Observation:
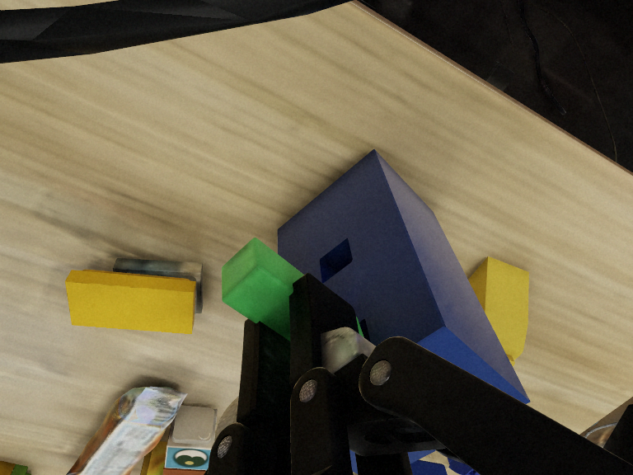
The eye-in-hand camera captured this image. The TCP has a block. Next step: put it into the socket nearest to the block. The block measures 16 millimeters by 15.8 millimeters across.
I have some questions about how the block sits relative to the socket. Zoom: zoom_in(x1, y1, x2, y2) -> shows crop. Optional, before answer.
zoom_in(200, 210, 400, 410)
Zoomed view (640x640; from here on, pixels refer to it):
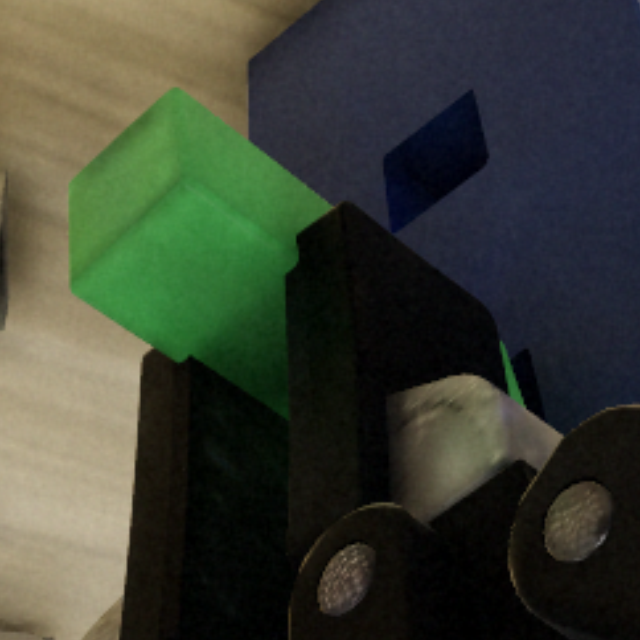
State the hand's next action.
Turn the block 5° clockwise, as seen from its back end. Then slide it straight in.
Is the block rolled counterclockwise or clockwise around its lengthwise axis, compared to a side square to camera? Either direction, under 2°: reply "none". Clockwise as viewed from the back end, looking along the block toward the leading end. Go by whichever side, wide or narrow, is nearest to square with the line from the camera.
clockwise
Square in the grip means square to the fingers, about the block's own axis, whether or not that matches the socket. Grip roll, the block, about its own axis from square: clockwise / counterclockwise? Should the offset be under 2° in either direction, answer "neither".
counterclockwise
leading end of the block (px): (468, 435)
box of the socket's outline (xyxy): [414, 345, 555, 545]
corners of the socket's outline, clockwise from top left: (414, 423), (529, 345), (555, 464), (429, 545)
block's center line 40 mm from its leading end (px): (191, 237)
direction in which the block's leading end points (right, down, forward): [0.67, 0.57, 0.47]
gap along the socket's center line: 2.2 mm
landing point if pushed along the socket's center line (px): (482, 445)
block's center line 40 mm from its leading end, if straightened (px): (191, 235)
